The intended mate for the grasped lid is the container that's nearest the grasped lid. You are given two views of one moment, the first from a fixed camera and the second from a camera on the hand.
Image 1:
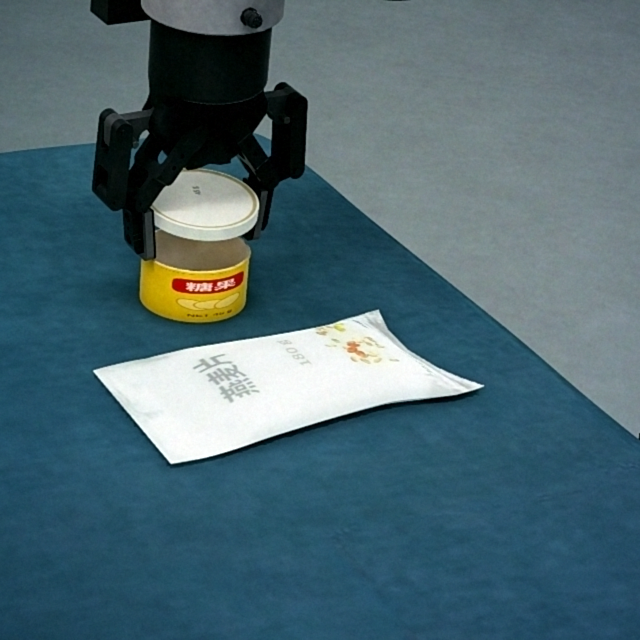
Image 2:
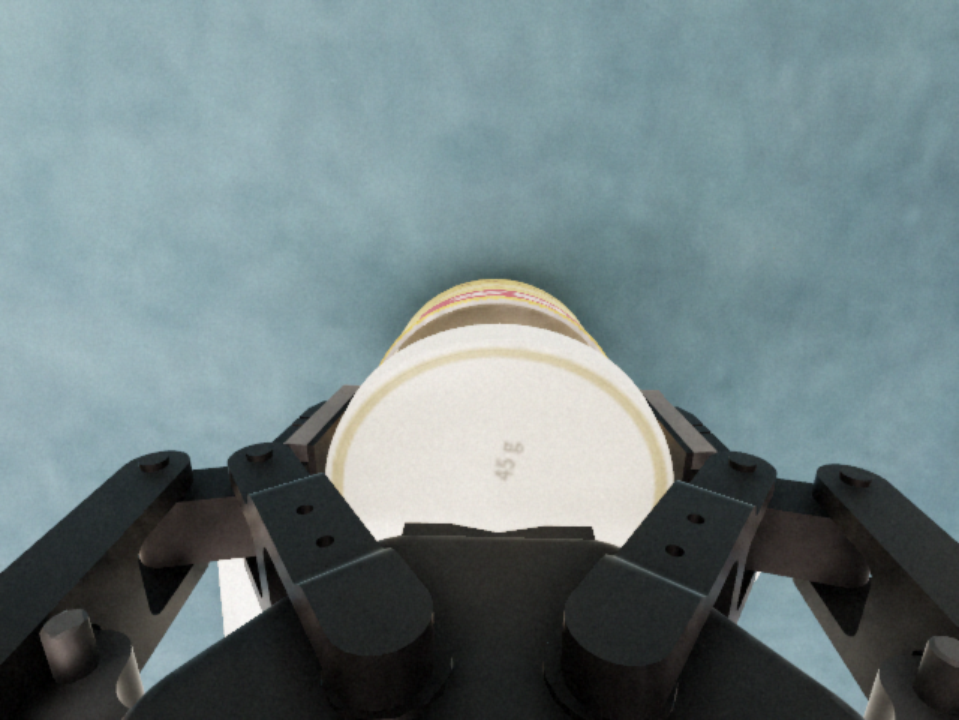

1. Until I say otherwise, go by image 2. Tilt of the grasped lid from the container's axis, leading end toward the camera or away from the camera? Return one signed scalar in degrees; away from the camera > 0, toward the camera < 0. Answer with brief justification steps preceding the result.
Leading end at (497, 475)
10 mm back along its center line: (497, 504)
If it were straight, that would be at (498, 499)
The difference has a component of 5.2 px away from the camera
At about 4.1 px/mm, that's 5.2 / 4.1 = 1.3 mm
Its rear end leans asin(1.3 / 10) = 7° that way, so its leading end points toward the camera
=> -7

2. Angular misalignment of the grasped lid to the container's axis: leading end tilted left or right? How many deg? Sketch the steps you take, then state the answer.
Leading end at (497, 475)
10 mm back along its center line: (497, 504)
If it were straight, that would be at (498, 499)
The difference has a component of 0.8 px left
At about 4.65 px/mm, that's 0.8 / 4.65 = 0.2 mm
Its rear end leans asin(0.2 / 10) = 1° that way, so its leading end points right
=> 1 degree right

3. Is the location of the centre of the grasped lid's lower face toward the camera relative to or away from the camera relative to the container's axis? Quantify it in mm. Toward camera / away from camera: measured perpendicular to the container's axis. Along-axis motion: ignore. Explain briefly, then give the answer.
Image 2: leading end at (497, 475), container at (494, 423)
Image 1: leading end at (199, 209), container at (195, 247)
Let g be the gap along the axis, d the offset away from image 2's camera, and s the offset to the right in image 2
s ≈ 0.4 mm
In image 2 it looks 12.0 mm out along the axis: 0.4 g + 0.92 d = 12.0
In image 1 it looks 24.9 mm out along the axis: 0.9 g - 0.37 d + 0.23 s = 24.9
Solving: g = 27.9 mm, d = 0.9 mm
=> 0.9 mm away

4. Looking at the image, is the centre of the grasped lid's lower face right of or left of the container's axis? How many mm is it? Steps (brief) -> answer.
Leading end at (497, 475), container at (494, 423)
Gap along the axis ≈ 27.9 mm
Pushed straight on, it lands at (496, 426)
Its miss has a component of 1.5 px right
Scale that way ≈ 3.56 px/mm
Offset = 1.5 / 3.56 = 0.4 mm
=> 0.4 mm right

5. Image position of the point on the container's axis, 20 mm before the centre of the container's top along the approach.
(495, 456)

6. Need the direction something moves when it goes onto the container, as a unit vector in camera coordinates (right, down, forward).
[0.02, -0.29, 0.96]

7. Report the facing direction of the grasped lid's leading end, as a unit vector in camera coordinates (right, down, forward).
[0.03, -0.41, 0.91]

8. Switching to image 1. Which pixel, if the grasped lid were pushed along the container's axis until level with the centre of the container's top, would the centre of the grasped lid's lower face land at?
(197, 248)
